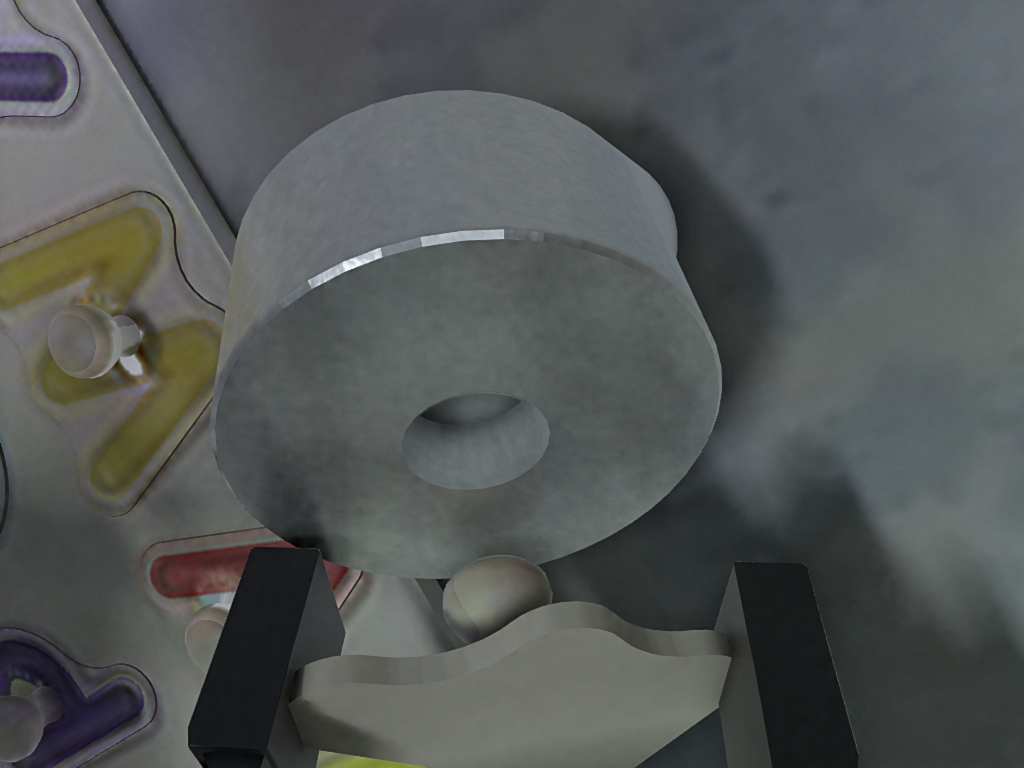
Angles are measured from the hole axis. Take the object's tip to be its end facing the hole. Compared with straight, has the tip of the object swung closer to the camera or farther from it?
farther

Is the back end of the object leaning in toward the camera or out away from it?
toward

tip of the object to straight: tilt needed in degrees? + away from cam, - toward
-5°

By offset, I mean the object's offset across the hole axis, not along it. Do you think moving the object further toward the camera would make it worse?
No

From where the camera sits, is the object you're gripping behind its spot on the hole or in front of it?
Behind

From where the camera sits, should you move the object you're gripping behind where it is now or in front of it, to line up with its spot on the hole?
In front
